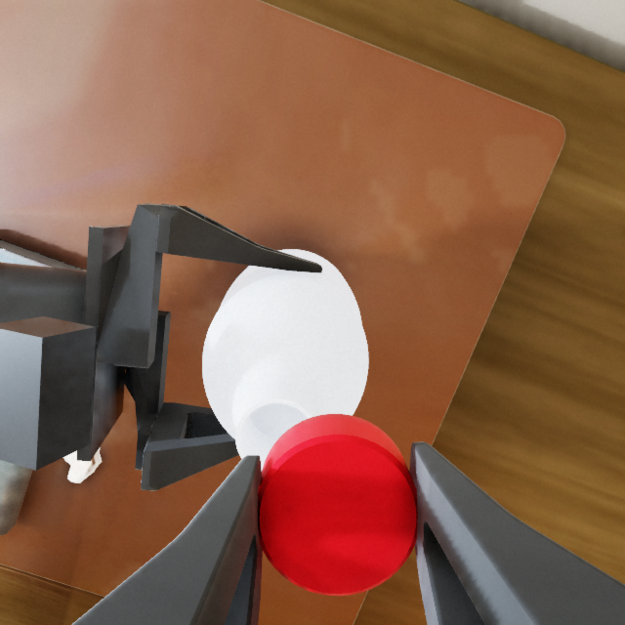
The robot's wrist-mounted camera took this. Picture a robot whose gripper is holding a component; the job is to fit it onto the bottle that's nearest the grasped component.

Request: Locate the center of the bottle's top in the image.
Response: [276, 438]

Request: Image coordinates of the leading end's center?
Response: [334, 486]

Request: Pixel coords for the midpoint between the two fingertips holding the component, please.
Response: [335, 475]

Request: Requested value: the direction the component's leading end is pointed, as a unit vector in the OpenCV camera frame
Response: [0.00, -0.07, 1.00]

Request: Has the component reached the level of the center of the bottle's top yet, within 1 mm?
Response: No

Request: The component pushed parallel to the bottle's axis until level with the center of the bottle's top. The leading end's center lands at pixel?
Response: [325, 409]

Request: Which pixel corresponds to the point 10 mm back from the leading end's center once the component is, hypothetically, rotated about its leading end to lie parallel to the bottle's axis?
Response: [337, 510]

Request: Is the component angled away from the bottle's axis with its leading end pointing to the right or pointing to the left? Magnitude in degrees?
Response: 1° right

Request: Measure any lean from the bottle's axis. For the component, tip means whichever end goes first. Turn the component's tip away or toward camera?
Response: toward

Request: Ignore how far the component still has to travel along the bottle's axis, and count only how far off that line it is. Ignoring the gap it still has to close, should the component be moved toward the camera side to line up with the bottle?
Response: No
